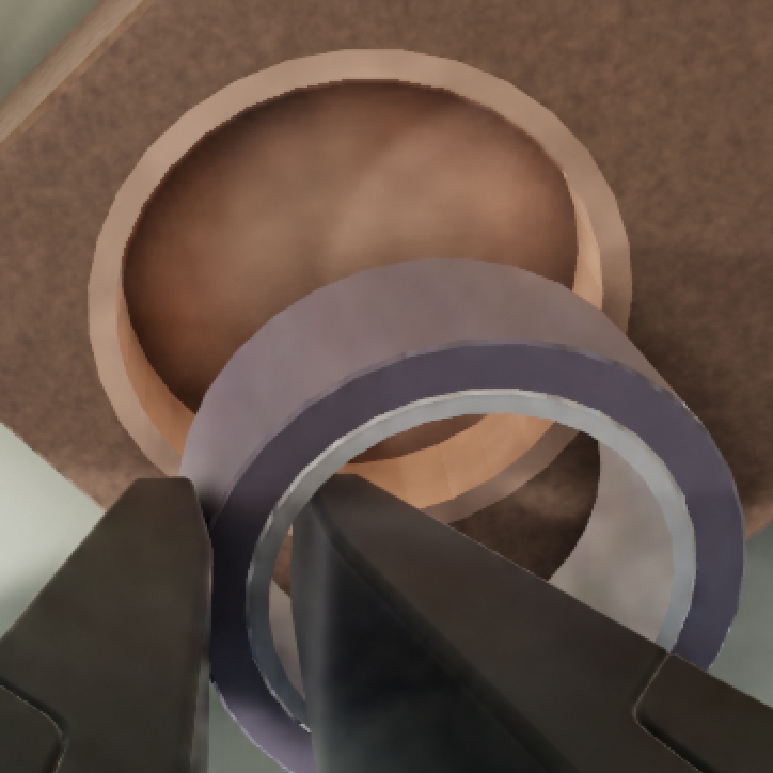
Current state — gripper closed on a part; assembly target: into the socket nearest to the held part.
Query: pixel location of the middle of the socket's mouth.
(355, 313)
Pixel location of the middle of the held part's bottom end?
(421, 487)
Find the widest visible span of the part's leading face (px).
495 px
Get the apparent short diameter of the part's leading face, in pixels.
422 px
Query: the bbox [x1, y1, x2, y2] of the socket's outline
[116, 79, 603, 518]
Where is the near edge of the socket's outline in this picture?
(305, 85)
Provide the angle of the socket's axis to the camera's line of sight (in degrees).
25 deg
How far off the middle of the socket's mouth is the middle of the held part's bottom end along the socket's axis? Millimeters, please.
9.3 mm
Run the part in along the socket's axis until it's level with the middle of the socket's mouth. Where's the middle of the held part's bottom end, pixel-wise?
(407, 427)
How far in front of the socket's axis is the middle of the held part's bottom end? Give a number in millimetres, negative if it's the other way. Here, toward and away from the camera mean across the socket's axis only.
-10.8
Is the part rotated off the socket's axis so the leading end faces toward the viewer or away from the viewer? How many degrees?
away, 1 deg
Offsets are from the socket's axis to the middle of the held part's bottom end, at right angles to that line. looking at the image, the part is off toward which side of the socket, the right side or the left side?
the right side
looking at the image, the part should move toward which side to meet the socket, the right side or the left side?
the left side
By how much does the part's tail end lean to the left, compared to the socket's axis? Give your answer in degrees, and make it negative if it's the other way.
-6
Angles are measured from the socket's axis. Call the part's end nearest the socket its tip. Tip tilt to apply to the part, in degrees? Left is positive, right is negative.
-6°
